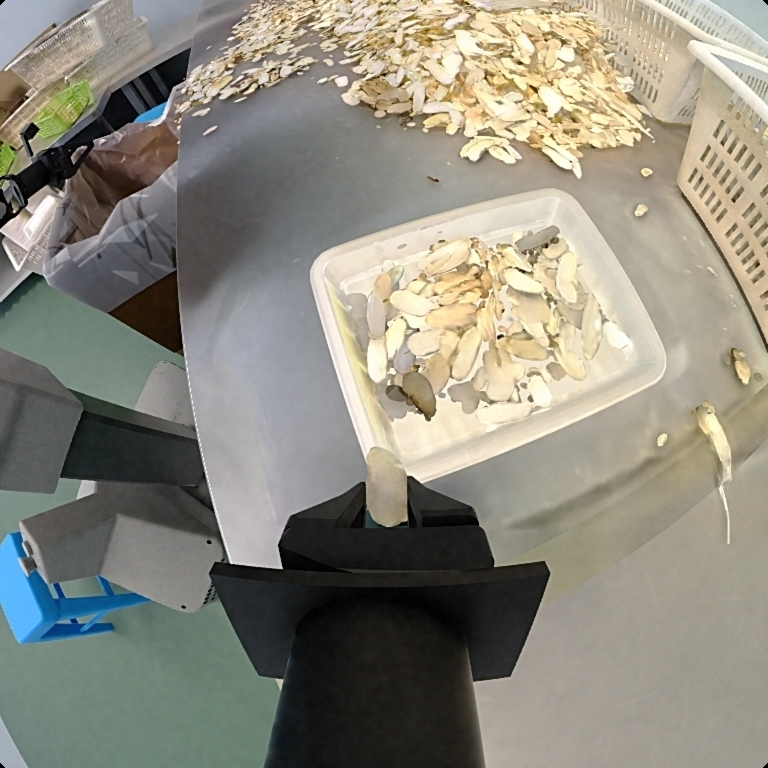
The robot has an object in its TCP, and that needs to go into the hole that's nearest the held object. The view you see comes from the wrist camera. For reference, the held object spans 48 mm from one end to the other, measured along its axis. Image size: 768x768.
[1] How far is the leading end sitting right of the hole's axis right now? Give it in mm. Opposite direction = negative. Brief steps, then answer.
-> Leading end at (392, 526), hole at (401, 523)
Gap along the axis ≈ 0.9 mm
Pushed straight in, it lands at (392, 527)
Its miss has a component of 9.5 px left
Scale that way ≈ 1.76 px/mm
Offset = 9.5 / 1.76 = 5.4 mm
=> -5.4
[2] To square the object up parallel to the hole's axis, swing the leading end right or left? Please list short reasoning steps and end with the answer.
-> Leading end at (392, 526)
30 mm back along its center line: (384, 477)
If it were straight, that would be at (383, 481)
The difference has a component of 1.7 px right
At about 1.87 px/mm, that's 1.7 / 1.87 = 0.9 mm
Its tail end leans asin(0.9 / 30) = 2° that way, so its leading end points left
=> Right
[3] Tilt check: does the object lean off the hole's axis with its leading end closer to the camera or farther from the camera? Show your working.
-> If it were straight, the object would be seen about 55° from end-on
It's seen about 64° from end-on
Its tail end leans 64 - 55 = 9° farther from the camera, so its leading end points closer to the camera
=> Closer
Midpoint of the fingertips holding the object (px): (386, 488)
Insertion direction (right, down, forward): [0.16, 0.96, 0.24]
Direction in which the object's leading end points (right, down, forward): [0.14, 0.99, 0.08]
